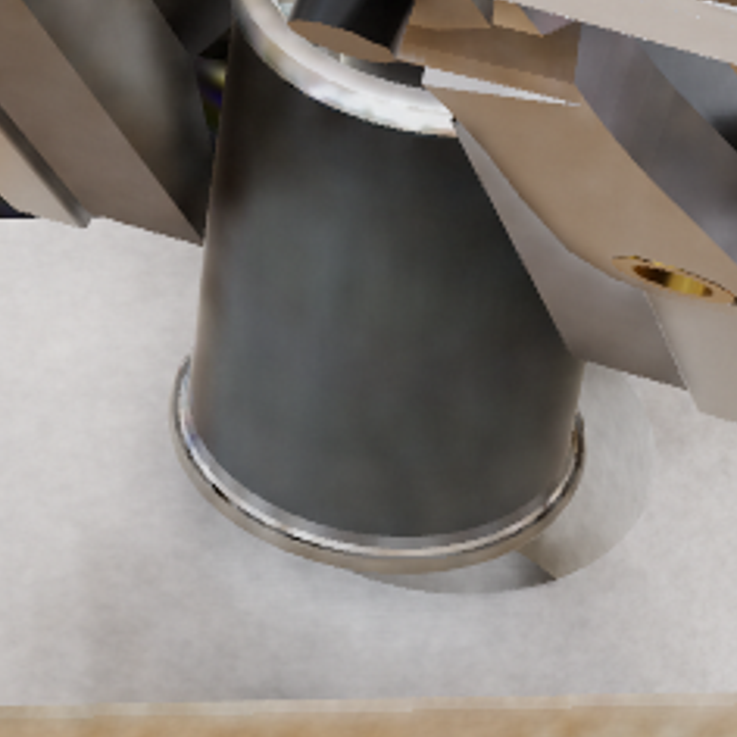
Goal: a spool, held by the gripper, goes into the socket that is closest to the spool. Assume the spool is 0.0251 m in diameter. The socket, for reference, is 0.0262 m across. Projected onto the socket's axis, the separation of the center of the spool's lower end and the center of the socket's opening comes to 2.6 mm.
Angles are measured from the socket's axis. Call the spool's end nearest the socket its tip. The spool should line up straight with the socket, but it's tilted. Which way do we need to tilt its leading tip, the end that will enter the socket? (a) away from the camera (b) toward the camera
a
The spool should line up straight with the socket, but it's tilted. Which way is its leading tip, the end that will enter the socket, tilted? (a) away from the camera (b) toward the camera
b
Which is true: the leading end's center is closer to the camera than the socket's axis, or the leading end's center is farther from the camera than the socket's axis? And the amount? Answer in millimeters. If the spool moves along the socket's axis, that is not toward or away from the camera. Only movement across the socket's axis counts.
3 mm closer
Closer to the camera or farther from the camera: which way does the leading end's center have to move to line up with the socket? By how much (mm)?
3 mm farther
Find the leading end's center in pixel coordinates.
(376, 431)
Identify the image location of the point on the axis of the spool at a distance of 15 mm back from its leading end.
(406, 237)
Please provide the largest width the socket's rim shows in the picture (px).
435
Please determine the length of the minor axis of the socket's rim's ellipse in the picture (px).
301
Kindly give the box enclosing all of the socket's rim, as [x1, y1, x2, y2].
[225, 289, 656, 594]
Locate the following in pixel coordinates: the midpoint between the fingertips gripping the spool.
(441, 125)
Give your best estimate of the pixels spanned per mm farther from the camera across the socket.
11.5
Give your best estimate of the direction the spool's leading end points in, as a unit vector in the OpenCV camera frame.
[-0.10, 0.75, 0.65]
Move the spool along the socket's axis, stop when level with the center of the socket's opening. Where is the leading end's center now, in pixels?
(371, 462)
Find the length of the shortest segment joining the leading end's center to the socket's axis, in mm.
5
